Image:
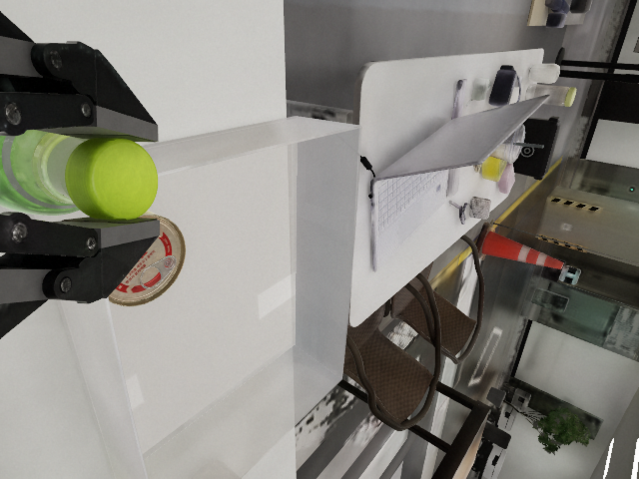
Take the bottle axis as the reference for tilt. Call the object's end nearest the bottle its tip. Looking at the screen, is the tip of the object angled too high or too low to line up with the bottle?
Too low
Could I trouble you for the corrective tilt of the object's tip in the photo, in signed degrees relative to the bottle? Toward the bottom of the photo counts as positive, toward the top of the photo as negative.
-15°
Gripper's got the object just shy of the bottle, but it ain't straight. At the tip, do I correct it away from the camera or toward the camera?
Away
